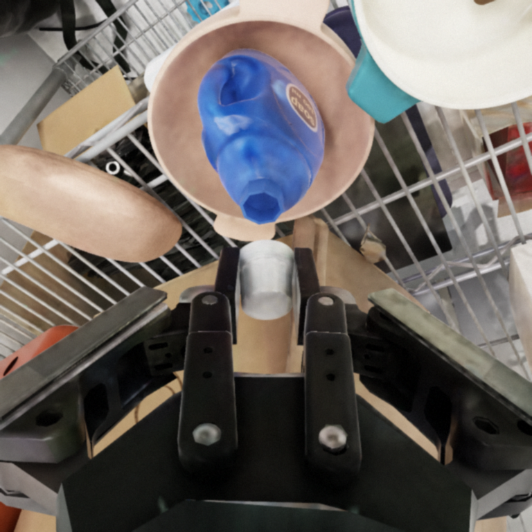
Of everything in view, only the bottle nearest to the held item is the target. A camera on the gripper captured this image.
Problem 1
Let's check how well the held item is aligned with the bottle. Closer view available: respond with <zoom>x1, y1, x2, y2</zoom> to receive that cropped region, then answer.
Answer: <zoom>190, 160, 370, 340</zoom>
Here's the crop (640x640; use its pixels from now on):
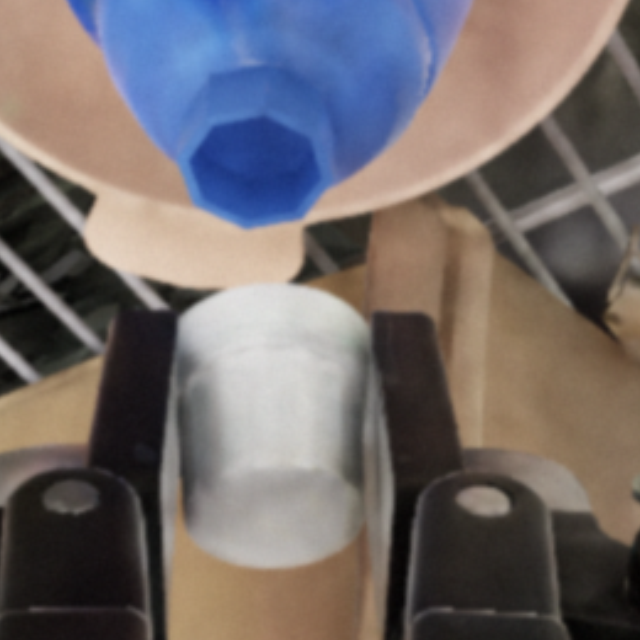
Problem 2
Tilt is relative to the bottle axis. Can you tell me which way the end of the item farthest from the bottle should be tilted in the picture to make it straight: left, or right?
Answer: Left
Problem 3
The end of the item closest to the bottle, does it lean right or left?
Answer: It leans left.
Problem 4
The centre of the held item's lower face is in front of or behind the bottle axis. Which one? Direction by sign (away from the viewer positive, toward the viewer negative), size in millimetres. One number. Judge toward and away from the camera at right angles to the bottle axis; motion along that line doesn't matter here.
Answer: 4.2
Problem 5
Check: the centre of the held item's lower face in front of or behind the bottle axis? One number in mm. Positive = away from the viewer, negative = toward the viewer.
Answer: 4.2
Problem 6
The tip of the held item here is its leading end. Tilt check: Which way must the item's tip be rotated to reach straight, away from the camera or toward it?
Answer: The tip must be rotated 5° away from the camera.
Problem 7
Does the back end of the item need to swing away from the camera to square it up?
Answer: No
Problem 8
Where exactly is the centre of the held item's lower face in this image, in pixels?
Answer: [267, 353]
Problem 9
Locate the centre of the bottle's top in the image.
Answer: [255, 169]
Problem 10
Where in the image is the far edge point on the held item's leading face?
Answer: [262, 418]
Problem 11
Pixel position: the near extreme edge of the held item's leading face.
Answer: [273, 280]
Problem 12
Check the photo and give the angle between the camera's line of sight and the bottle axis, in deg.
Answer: 39°
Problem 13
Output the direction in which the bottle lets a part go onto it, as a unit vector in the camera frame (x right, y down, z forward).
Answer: [0.04, -0.72, 0.69]
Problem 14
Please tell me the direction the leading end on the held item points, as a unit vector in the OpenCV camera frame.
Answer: [-0.04, -0.78, 0.63]
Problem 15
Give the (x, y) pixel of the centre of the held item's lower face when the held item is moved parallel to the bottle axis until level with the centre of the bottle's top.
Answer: [276, 196]
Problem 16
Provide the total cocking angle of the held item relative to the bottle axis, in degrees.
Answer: 6°
